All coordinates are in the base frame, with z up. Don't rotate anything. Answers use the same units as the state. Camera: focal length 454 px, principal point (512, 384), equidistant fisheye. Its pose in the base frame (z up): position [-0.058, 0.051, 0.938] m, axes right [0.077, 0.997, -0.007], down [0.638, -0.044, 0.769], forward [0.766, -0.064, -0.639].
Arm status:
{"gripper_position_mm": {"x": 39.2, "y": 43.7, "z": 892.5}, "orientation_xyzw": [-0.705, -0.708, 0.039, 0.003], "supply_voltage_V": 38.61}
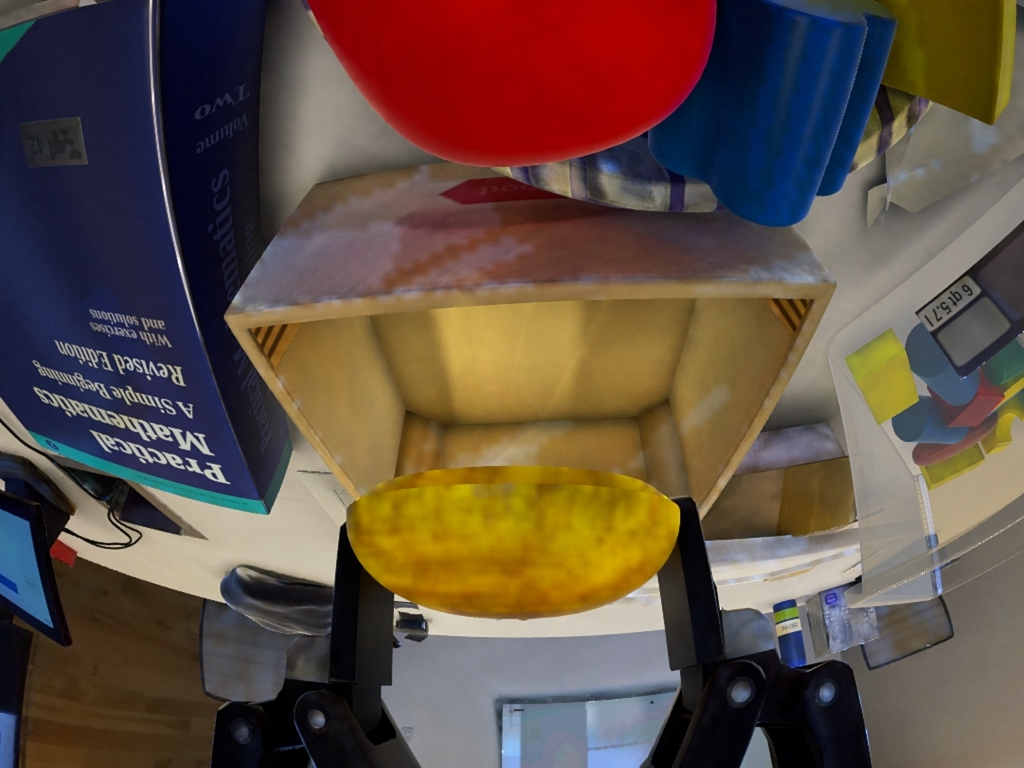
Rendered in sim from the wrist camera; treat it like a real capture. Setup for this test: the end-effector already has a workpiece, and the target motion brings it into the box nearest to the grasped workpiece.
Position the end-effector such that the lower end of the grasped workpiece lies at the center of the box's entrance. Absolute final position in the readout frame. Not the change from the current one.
{"x": 63.0, "y": 48.8, "z": 868.2}
